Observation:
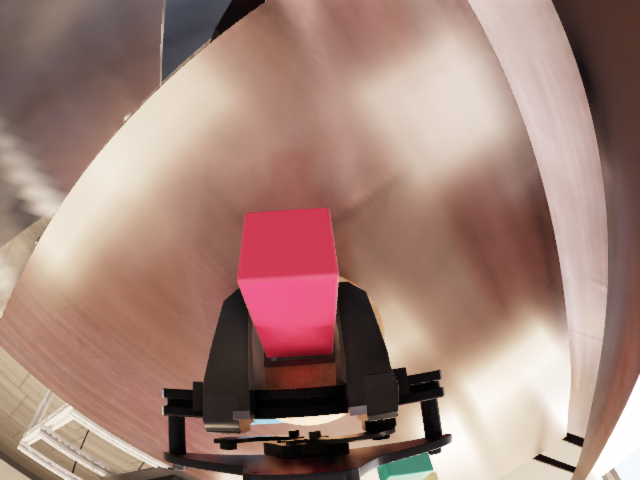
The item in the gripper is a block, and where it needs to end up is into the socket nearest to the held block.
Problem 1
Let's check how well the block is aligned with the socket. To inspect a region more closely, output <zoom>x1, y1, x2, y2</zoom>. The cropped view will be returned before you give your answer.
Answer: <zoom>170, 170, 410, 410</zoom>
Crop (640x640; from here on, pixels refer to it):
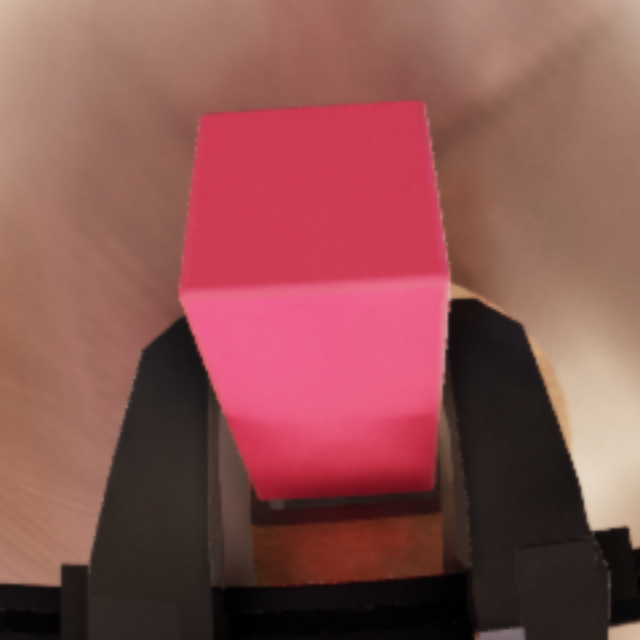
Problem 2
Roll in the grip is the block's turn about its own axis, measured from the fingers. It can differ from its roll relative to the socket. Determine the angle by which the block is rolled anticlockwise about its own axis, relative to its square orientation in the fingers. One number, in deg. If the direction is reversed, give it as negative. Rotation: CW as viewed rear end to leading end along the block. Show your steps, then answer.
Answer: Across its leading end, its midline runs from (258,428) to (426,418)
Square in the fingers, that would run from (258,428) to (426,417)
So it's rolled about 0°
Final answer: 0
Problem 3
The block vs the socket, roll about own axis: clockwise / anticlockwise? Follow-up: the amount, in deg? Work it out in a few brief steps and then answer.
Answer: Across its leading end, its midline runs from (258,428) to (426,418)
Matched to the socket, that would run from (258,429) to (426,416)
So it's rolled about 1° clockwise
Final answer: 1 deg clockwise
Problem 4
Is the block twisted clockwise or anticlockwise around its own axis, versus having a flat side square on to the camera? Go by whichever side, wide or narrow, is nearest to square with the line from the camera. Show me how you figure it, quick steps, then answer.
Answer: Across its leading end, its midline runs from (258,428) to (426,418)
Square to the camera, that would run from (259,434) to (425,412)
So it's rolled about 5° clockwise
Final answer: Clockwise
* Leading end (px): (342,423)
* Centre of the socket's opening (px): (355,428)
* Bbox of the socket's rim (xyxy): [268, 352, 452, 510]
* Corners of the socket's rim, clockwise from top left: (268,366), (432,352), (452,495), (269,510)
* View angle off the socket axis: 31 deg
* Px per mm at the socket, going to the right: 5.8
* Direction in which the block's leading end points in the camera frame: [0.00, 0.67, 0.75]
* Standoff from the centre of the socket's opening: 2.9 mm
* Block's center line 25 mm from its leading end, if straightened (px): (328,337)
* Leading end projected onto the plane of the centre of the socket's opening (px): (343,432)
